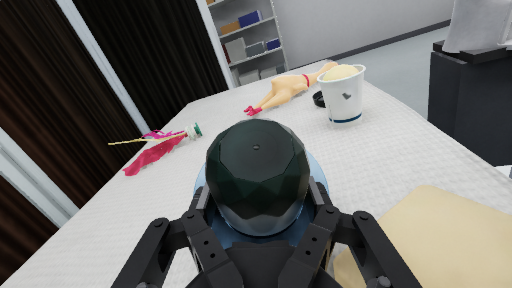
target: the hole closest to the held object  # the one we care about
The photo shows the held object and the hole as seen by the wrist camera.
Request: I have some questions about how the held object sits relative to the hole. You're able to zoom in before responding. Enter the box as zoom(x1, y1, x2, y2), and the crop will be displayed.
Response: zoom(160, 130, 310, 280)
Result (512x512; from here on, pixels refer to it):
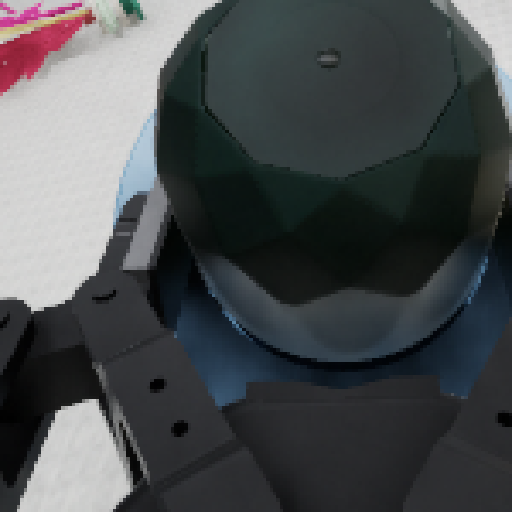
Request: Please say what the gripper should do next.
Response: Swing the held object's back end 6° nearer to the camera, pivoting on its leading end. Shift the held object 0.8 mm nearer to the camera. Then push it straight in.
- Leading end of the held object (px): [341, 200]
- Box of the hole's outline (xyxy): [193, 73, 491, 371]
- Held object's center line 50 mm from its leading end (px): [331, 103]
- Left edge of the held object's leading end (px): [190, 219]
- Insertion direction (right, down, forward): [0.05, 0.47, 0.88]
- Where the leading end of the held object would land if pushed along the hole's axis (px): [341, 205]
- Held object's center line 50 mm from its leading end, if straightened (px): [331, 127]
